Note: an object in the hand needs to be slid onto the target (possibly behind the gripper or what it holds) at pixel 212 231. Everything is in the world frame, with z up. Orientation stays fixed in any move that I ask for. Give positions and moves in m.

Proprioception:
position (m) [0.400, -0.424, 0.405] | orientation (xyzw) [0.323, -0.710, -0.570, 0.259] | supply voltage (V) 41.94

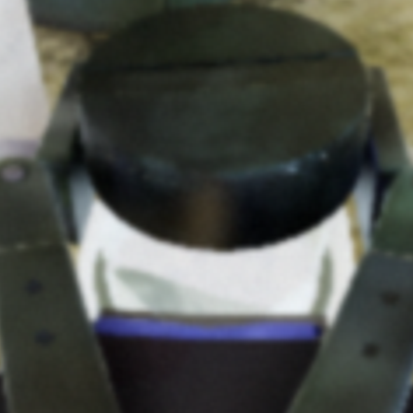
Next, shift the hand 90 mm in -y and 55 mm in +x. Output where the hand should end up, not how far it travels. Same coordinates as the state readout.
[0.455, -0.514, 0.405]
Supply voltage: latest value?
41.94 V
